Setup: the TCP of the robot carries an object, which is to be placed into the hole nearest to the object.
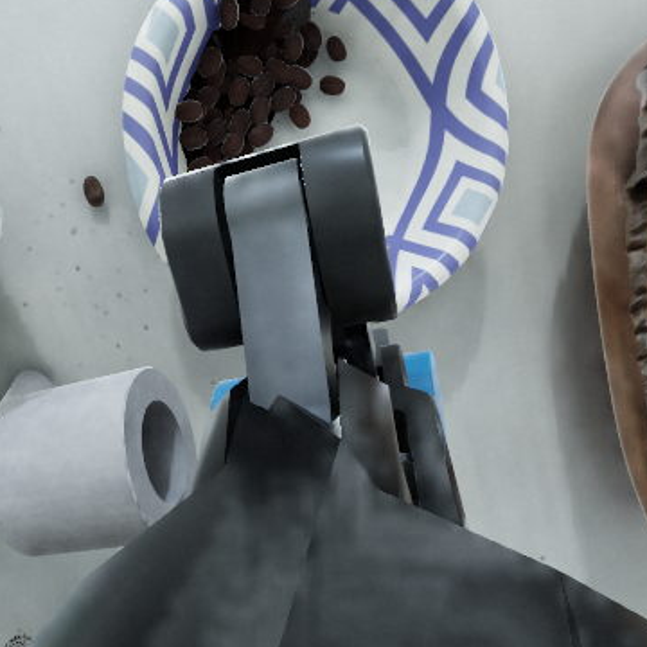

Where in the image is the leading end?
(229, 427)
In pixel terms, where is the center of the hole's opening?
(165, 451)
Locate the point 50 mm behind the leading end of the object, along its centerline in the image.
(399, 408)
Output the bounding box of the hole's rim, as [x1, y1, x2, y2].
[141, 400, 186, 504]
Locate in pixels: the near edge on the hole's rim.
(143, 456)
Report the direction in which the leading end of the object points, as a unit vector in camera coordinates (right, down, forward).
[-0.90, 0.14, 0.42]
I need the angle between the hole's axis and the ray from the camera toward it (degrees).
66.2°
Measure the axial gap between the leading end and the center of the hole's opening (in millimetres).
21 mm
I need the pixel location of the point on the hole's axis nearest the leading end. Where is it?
(227, 440)
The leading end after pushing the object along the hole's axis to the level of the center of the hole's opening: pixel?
(168, 438)
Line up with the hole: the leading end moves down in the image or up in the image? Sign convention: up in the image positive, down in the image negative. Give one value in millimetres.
-4
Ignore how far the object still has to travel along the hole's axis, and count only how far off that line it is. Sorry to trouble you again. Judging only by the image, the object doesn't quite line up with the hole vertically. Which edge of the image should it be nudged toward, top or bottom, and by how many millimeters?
Bottom, 4 mm
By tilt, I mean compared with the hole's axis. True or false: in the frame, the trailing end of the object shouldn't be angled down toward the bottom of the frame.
True
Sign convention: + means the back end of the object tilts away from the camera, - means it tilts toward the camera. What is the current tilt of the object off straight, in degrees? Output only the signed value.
-5.1
